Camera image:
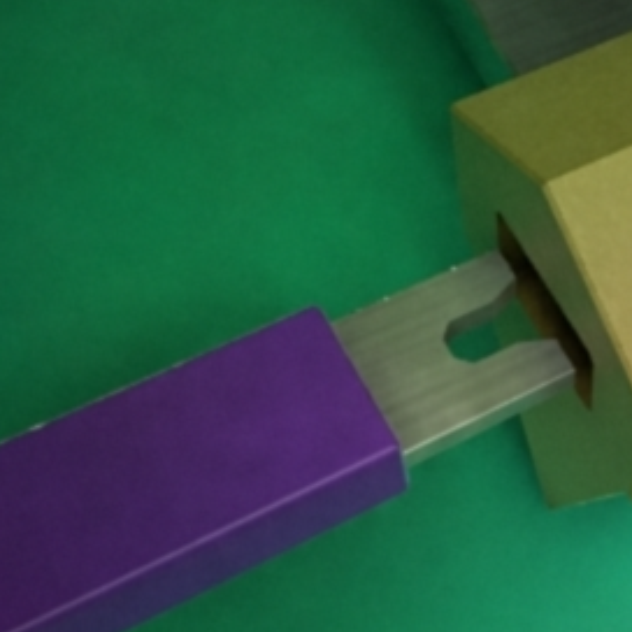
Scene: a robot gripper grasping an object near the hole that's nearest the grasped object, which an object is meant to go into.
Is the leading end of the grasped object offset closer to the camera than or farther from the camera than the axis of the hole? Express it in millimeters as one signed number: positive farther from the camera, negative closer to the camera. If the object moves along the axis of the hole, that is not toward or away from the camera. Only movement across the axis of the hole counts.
-0.3
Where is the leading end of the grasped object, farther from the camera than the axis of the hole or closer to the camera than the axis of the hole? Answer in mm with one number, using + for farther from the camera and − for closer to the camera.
-0.3
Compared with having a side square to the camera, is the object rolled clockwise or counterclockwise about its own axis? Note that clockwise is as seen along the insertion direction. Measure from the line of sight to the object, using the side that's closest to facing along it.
counterclockwise
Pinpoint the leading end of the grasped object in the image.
(536, 316)
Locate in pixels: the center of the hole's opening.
(544, 312)
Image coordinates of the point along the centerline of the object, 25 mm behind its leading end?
(332, 412)
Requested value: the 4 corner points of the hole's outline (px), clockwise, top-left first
(495, 205), (594, 359), (591, 415), (500, 272)
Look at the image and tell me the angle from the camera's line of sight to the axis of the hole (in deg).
76.5
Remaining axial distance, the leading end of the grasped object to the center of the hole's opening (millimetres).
1.1 mm
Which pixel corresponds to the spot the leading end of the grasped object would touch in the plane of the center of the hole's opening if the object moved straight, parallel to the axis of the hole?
(544, 312)
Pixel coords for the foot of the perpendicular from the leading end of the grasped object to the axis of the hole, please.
(535, 316)
